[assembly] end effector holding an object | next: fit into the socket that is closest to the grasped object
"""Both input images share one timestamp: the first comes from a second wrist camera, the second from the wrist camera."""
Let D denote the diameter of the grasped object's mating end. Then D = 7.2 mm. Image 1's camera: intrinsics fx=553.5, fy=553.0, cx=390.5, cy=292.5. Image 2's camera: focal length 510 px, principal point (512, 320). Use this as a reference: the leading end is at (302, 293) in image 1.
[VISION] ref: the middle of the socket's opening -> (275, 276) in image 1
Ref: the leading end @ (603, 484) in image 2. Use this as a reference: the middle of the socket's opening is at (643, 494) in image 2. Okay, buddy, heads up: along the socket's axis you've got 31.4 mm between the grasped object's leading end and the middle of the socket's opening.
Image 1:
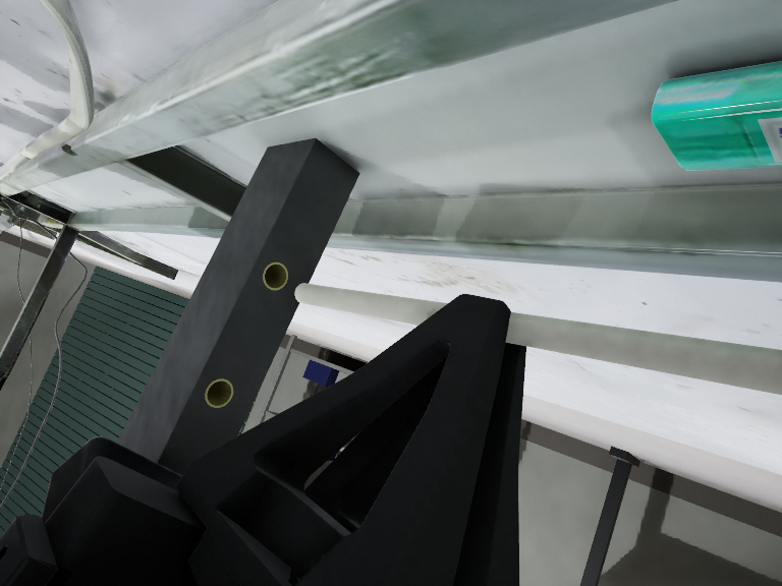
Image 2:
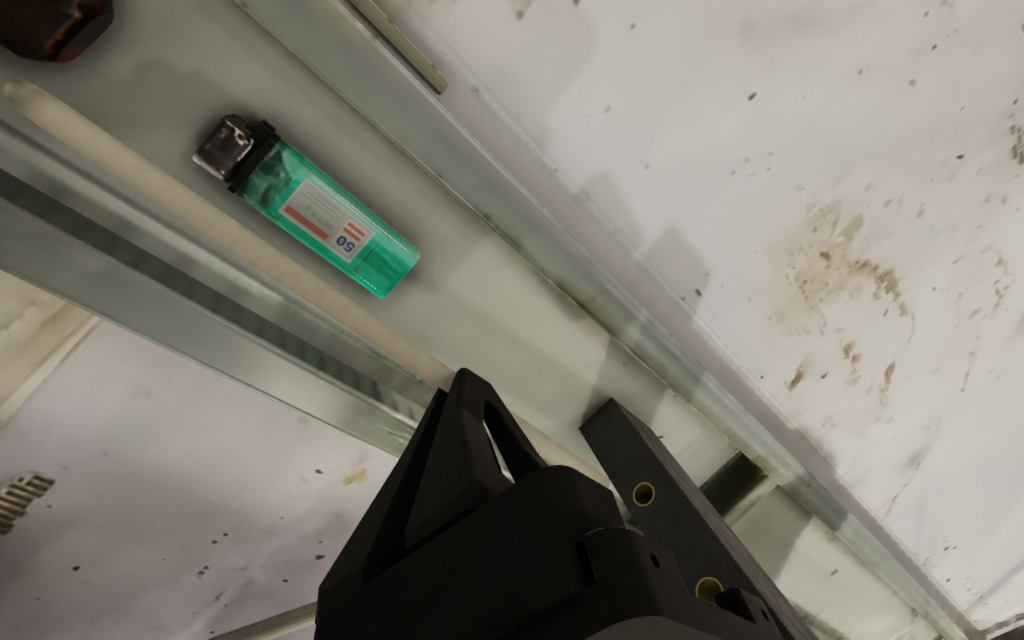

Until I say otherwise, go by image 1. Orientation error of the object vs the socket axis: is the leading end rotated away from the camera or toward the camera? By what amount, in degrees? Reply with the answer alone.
toward, 1°
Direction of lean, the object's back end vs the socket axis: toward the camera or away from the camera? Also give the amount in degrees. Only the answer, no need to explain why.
away, 1°
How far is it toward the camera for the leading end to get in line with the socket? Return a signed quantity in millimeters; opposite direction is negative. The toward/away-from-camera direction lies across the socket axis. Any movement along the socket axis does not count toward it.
-6
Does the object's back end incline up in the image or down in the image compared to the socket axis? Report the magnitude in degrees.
up, 2°
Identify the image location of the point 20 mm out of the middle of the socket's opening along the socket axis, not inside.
(301, 281)
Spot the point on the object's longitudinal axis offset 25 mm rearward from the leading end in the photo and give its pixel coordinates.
(345, 300)
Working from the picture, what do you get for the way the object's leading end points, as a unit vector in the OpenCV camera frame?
[-0.66, -0.09, 0.75]
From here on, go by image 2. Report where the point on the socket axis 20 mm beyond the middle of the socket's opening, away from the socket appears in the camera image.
(619, 478)
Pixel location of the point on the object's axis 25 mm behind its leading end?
(567, 460)
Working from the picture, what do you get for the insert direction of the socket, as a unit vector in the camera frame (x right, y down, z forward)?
[0.66, 0.53, 0.53]
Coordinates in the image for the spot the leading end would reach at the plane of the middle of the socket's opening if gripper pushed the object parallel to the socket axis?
(642, 509)
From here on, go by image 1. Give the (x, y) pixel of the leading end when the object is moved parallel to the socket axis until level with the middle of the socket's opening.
(261, 283)
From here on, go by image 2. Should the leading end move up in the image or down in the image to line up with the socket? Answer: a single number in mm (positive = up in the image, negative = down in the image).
6
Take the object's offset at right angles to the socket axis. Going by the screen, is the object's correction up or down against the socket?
The correction is up on the screen.
